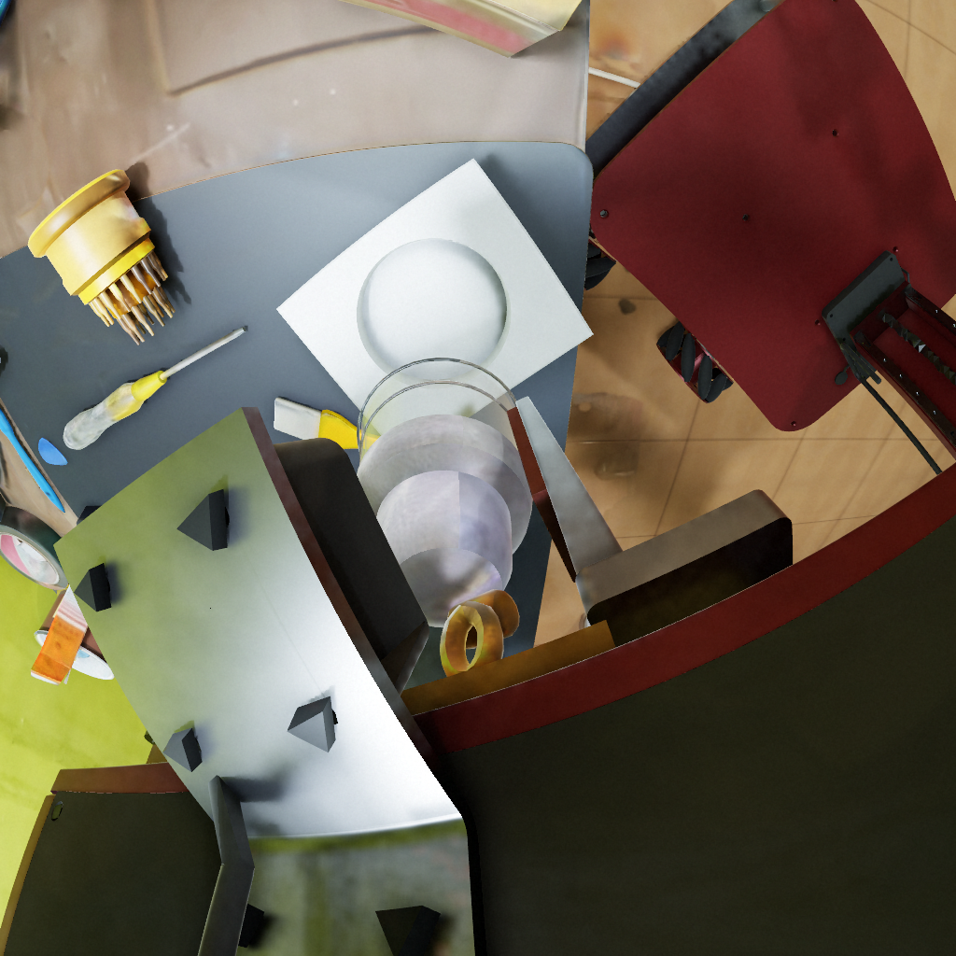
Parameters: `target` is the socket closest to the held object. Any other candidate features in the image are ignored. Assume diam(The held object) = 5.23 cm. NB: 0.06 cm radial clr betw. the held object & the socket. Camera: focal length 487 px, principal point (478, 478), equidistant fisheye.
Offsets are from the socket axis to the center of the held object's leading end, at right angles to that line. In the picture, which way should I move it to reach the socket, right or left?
left

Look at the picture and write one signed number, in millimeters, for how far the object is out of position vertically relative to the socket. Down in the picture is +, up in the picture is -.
+34.3 mm

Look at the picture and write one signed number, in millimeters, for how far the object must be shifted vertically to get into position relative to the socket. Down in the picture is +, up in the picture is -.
-34.3 mm

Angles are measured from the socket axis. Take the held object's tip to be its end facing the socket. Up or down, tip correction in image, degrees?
Down 5°
